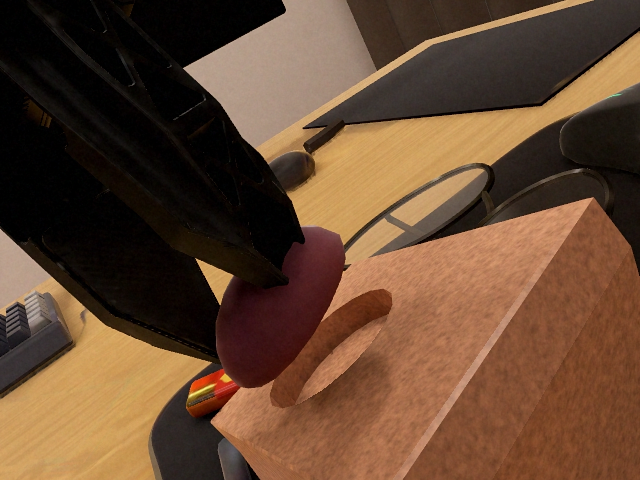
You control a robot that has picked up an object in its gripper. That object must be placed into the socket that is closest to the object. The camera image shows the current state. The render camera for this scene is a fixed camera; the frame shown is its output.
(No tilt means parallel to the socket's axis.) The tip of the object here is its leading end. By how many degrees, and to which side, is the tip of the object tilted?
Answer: 14° to the right

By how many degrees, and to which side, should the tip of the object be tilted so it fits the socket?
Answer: 14° to the left

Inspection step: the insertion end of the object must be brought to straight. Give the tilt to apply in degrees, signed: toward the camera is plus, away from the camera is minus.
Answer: 3°

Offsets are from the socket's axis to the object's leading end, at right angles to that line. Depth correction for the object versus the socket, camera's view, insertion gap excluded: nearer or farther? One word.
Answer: farther

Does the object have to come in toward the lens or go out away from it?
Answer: out
